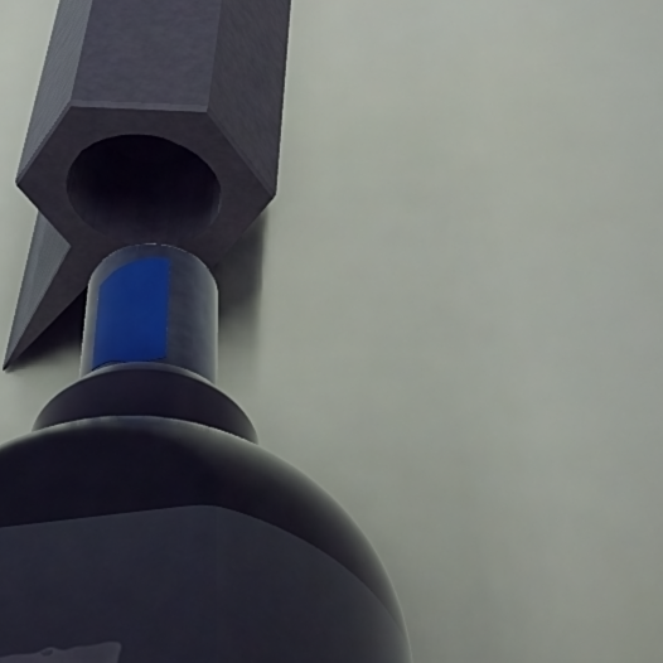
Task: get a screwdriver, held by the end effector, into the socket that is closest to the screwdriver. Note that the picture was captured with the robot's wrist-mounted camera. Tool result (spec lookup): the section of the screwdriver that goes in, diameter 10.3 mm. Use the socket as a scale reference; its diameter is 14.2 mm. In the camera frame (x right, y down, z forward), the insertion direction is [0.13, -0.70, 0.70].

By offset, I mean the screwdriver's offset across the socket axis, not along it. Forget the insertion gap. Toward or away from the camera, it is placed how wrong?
Too much toward the camera
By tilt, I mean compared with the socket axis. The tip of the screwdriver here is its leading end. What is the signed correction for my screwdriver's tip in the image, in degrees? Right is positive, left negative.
4°
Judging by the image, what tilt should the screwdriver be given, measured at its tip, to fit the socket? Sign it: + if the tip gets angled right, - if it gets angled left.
4°
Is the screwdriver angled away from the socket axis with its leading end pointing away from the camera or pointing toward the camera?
Away
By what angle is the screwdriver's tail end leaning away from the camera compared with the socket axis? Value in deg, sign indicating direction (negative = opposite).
-7
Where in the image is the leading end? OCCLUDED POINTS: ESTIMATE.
[152, 289]
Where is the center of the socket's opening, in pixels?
[143, 192]
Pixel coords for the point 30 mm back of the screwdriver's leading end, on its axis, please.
[136, 604]
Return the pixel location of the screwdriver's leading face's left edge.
[88, 282]
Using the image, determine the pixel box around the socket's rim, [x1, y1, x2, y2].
[66, 134, 221, 246]
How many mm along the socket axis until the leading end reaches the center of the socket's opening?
17 mm
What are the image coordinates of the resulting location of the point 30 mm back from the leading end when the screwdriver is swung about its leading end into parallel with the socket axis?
[102, 630]
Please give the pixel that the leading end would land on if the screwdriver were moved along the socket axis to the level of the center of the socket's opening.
[174, 145]
